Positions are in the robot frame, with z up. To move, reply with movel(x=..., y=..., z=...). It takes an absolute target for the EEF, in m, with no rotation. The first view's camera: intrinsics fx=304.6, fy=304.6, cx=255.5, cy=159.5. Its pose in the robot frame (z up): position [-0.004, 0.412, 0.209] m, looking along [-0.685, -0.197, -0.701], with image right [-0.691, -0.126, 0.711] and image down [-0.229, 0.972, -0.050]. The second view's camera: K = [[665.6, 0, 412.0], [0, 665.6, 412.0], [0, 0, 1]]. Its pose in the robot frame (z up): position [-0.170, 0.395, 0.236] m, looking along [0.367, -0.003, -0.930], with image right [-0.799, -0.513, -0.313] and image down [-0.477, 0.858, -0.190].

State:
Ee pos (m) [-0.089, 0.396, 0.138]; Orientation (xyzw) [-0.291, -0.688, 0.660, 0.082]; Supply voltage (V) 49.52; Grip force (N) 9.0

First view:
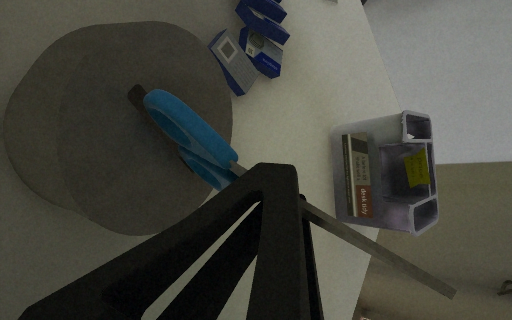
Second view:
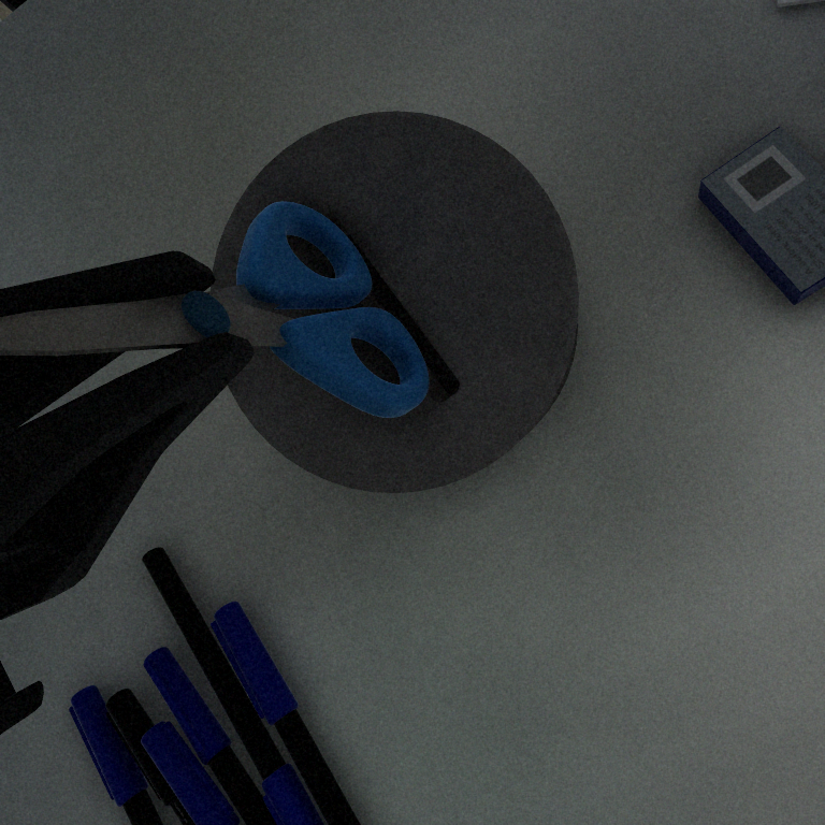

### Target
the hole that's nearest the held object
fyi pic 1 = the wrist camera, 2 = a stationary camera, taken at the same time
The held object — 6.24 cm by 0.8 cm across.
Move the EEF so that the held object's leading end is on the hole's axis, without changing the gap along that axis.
movel(x=-0.089, y=0.396, z=0.138)
